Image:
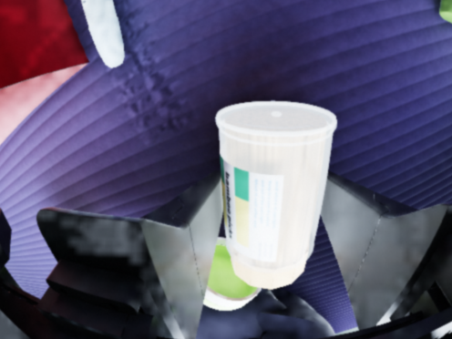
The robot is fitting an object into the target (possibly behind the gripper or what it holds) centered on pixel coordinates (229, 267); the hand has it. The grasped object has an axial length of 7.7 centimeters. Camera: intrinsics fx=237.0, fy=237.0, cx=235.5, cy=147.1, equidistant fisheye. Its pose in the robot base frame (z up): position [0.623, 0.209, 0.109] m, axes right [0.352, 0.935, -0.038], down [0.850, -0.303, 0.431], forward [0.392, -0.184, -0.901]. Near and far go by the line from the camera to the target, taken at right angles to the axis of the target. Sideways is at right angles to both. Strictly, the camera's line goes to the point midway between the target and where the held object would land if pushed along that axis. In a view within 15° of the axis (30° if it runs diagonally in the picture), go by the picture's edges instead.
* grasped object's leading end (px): (268, 259)
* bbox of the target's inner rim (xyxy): [195, 239, 260, 298]
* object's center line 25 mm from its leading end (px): (271, 224)
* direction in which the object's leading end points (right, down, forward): [0.03, 0.92, 0.38]
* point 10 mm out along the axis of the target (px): (237, 257)
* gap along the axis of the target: 20 mm
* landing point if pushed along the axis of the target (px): (250, 277)
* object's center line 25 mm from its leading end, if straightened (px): (294, 229)
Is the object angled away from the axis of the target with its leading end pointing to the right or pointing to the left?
right
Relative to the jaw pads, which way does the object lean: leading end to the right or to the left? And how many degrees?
0°
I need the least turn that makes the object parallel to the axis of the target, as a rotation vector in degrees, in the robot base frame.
[2, 2, -27]
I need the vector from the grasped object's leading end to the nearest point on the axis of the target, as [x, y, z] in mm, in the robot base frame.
[-9.4, -9.3, -3.8]
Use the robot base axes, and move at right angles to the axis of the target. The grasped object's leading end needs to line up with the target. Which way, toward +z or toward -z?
-z
